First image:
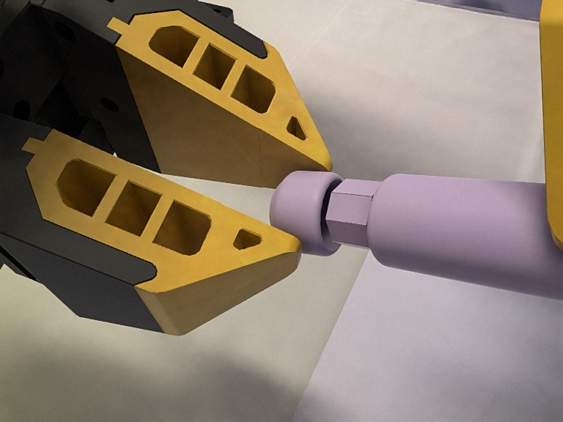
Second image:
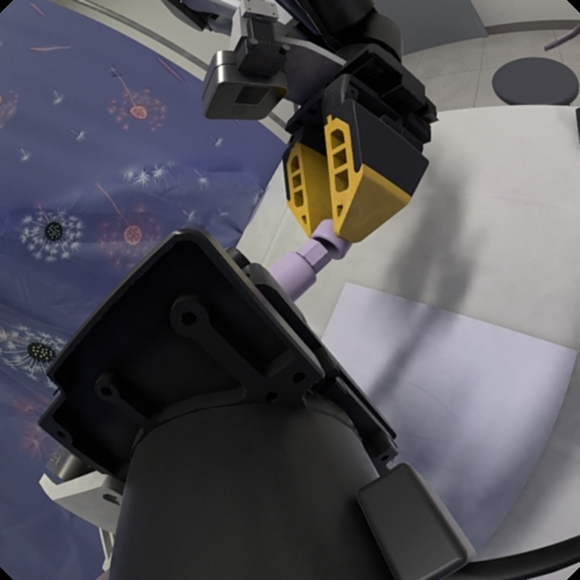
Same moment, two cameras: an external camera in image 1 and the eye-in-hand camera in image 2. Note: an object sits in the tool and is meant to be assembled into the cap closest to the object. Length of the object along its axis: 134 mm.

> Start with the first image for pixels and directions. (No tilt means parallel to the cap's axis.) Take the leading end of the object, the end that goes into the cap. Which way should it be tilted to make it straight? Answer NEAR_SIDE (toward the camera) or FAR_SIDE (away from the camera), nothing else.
NEAR_SIDE
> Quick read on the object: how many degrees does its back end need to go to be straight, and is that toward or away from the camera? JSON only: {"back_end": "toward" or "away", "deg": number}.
{"back_end": "away", "deg": 13}
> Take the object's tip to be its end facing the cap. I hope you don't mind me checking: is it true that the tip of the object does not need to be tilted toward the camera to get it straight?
No
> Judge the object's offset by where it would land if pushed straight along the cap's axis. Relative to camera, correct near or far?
Far
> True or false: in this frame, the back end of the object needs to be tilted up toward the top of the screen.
True
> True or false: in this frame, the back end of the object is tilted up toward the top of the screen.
False
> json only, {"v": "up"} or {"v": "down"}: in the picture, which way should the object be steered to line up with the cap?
{"v": "down"}
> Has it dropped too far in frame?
No
